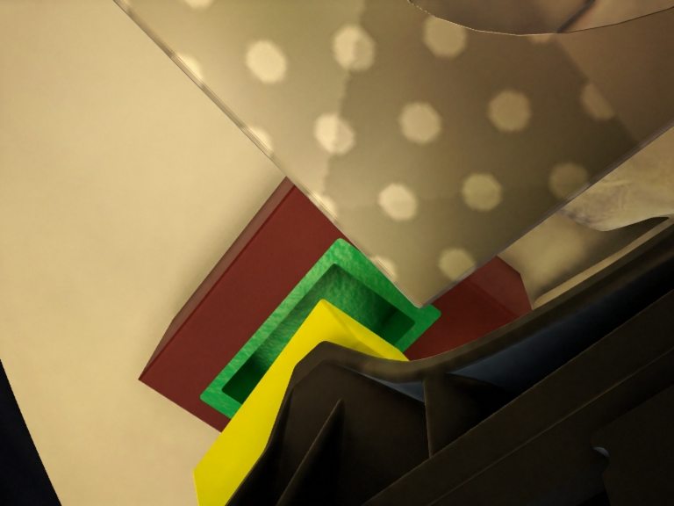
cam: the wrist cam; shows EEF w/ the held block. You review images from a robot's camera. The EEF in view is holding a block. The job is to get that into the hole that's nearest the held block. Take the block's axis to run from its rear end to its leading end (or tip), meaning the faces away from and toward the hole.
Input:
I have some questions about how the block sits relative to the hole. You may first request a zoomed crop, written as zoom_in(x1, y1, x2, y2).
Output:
zoom_in(130, 136, 500, 506)
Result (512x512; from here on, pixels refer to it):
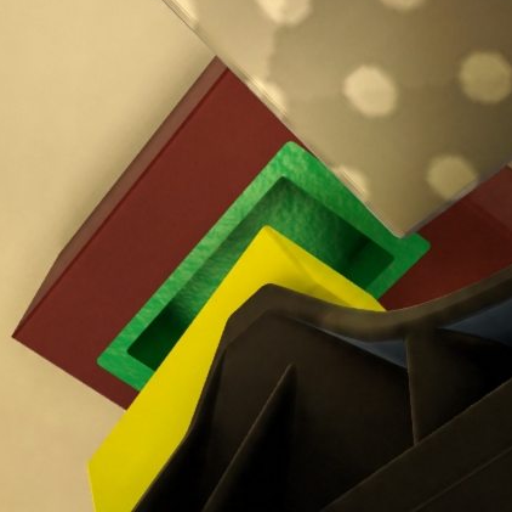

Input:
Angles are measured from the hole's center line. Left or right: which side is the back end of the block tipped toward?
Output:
Right

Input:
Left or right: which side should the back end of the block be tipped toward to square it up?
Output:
Left

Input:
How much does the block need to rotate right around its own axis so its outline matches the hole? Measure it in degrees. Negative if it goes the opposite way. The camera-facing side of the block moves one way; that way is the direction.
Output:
-2

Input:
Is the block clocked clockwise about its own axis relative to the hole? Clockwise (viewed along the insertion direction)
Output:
Yes

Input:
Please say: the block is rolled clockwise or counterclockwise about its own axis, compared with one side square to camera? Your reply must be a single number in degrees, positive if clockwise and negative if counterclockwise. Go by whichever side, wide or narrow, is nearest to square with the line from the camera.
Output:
-29

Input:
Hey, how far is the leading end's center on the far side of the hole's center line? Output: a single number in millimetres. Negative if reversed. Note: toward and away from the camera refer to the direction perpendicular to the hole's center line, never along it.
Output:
0.5

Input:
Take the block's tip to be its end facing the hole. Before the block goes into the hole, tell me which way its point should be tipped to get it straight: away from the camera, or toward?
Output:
Toward

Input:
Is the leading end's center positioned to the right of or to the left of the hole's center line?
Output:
Left

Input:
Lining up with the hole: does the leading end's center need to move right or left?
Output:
Right
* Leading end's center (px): [232, 378]
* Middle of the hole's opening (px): [254, 306]
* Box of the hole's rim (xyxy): [124, 174, 396, 421]
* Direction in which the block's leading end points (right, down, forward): [-0.29, -0.26, 0.92]
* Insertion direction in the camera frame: [0.09, -0.44, 0.89]
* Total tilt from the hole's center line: 24 deg
